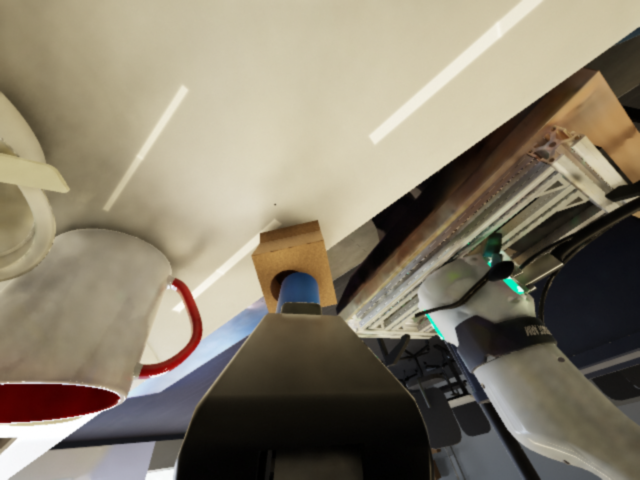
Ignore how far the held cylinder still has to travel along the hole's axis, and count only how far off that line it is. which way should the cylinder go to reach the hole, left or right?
left

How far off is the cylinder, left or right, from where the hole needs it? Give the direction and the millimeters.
7.8 mm right

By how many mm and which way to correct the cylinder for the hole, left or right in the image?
7.8 mm left
